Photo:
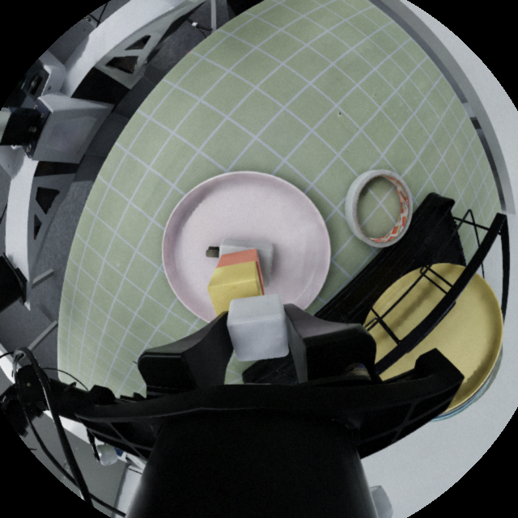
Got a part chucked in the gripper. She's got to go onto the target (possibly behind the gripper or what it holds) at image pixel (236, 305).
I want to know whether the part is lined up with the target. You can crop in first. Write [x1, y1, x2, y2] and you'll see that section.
[180, 220, 330, 370]
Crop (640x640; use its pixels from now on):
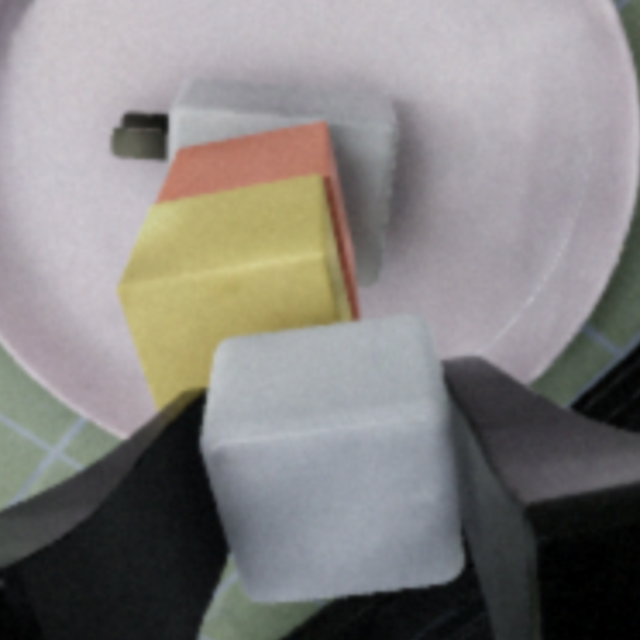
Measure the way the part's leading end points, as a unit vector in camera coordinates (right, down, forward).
[-0.03, -0.36, 0.93]
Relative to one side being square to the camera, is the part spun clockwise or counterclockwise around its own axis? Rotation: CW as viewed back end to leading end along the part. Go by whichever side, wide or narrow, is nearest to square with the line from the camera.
Counterclockwise
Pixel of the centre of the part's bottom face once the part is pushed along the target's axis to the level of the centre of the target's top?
(334, 394)
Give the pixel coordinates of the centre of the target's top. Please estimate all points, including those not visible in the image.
(242, 363)
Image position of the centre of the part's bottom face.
(335, 408)
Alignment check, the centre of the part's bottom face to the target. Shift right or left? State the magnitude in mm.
15.2 mm left
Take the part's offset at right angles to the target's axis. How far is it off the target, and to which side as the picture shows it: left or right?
15.2 mm to the right
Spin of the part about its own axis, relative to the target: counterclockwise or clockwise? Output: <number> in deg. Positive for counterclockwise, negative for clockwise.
-3
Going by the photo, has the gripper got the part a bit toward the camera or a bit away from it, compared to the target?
A bit away from the camera, 5.5 mm.
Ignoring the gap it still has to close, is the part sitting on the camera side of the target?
No
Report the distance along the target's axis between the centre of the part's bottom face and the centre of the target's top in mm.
4.0 mm
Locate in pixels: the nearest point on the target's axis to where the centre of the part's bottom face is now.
(240, 376)
